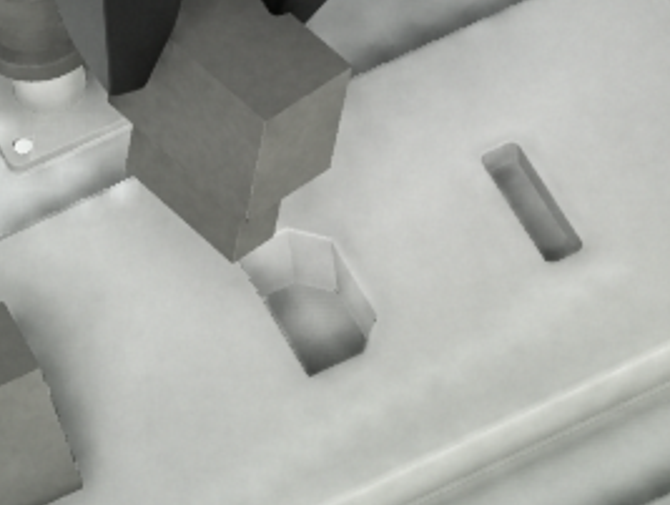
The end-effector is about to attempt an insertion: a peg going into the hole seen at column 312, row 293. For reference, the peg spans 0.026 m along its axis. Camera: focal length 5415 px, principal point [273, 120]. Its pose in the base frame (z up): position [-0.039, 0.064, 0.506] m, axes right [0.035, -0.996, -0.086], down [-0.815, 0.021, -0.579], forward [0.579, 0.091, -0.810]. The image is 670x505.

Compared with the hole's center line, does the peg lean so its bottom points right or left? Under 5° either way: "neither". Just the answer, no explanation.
left
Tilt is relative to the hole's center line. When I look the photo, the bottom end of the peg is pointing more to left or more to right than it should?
left
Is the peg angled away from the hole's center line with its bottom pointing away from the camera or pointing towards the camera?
towards
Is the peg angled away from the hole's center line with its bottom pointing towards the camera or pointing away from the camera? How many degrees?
towards, 4°
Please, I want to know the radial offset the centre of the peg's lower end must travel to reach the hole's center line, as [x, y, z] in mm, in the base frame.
[6.2, -8.7, 0.0]
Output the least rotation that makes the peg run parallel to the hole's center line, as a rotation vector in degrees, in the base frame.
[-12, -6, 0]
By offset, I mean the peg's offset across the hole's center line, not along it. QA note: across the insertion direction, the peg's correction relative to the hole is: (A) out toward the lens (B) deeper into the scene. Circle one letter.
B
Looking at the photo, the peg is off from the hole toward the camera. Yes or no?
Yes
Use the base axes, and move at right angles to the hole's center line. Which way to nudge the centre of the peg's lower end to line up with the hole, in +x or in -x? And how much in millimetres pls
+x, 6 mm
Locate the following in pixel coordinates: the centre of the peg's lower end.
[206, 197]
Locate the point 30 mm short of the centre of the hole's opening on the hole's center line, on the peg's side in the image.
[289, 135]
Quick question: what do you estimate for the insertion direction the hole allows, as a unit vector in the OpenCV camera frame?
[0.09, 0.58, 0.81]
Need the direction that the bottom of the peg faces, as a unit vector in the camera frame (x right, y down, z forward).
[-0.13, 0.66, 0.74]
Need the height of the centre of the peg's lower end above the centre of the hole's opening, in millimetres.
28 mm
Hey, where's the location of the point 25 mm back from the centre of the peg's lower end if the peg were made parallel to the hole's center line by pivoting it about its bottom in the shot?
[182, 57]
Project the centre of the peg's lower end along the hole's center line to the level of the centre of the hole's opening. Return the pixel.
[230, 342]
